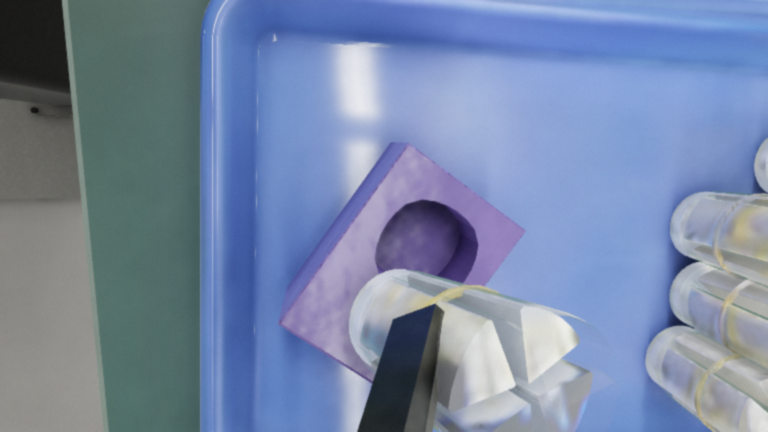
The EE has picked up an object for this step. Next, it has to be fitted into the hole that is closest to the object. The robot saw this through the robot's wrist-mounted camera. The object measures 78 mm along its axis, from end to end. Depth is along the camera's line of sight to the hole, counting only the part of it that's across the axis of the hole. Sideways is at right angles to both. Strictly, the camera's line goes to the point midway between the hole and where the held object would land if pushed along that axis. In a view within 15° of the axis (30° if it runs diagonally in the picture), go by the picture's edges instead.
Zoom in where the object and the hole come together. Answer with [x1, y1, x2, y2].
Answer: [190, 42, 580, 432]
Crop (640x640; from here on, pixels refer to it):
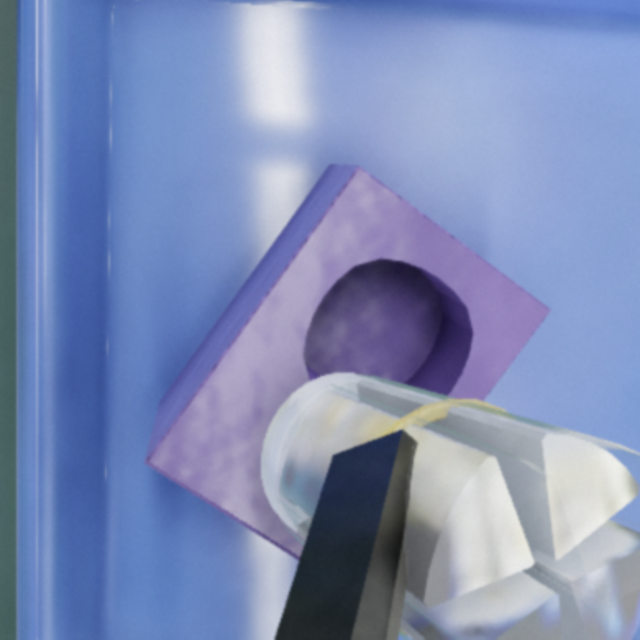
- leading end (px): [334, 453]
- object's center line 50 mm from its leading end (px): [475, 530]
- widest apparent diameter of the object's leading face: 168 px
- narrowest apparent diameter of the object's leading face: 140 px
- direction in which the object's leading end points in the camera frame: [-0.45, -0.08, 0.89]
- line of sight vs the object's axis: 32°
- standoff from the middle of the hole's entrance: 21.8 mm
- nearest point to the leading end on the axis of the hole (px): [409, 365]
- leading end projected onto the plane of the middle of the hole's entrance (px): [322, 422]
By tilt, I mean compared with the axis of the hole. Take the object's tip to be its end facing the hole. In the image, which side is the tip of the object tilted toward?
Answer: Left
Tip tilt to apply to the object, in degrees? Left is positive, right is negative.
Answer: -19°
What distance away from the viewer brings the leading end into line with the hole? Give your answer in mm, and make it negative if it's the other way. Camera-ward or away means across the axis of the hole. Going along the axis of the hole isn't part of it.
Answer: -8.2
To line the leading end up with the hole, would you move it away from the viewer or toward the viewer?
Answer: toward
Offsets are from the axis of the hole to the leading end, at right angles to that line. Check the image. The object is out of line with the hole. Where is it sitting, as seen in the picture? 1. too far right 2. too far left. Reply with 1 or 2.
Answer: 2
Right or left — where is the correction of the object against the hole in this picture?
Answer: Right
